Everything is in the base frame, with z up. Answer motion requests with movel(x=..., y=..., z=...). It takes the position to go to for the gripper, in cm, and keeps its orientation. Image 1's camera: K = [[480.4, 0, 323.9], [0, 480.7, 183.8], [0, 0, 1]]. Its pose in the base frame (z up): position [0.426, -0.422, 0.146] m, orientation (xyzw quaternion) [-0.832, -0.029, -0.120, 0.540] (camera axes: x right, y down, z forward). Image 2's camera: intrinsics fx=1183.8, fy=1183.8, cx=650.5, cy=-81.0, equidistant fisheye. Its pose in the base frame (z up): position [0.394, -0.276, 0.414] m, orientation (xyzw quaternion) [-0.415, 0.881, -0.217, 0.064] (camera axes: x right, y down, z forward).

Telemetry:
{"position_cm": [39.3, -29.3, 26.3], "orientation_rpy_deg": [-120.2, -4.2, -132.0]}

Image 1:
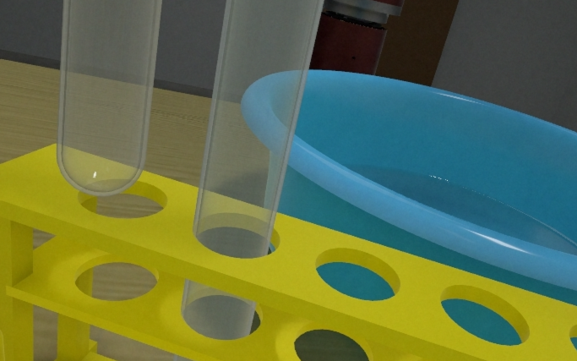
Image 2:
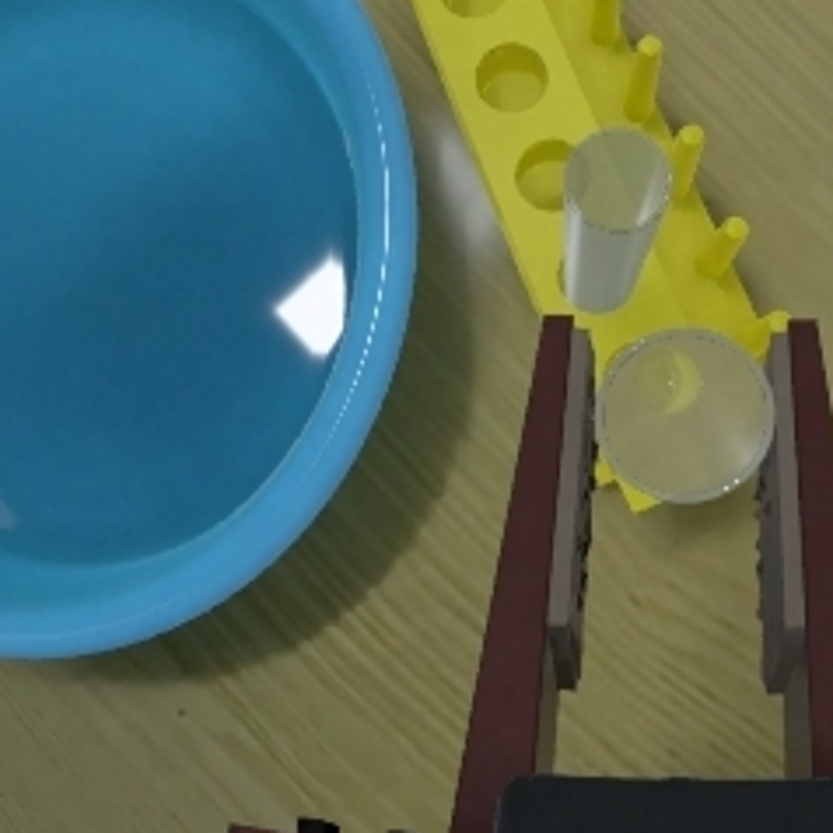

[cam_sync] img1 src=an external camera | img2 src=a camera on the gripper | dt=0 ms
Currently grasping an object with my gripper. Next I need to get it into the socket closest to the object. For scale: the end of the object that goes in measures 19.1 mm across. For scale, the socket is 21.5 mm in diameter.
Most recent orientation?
[-120.2, -4.2, -132.0]
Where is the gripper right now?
[39.3, -29.3, 26.3]
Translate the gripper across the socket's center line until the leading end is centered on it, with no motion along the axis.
movel(x=39.8, y=-28.8, z=26.3)
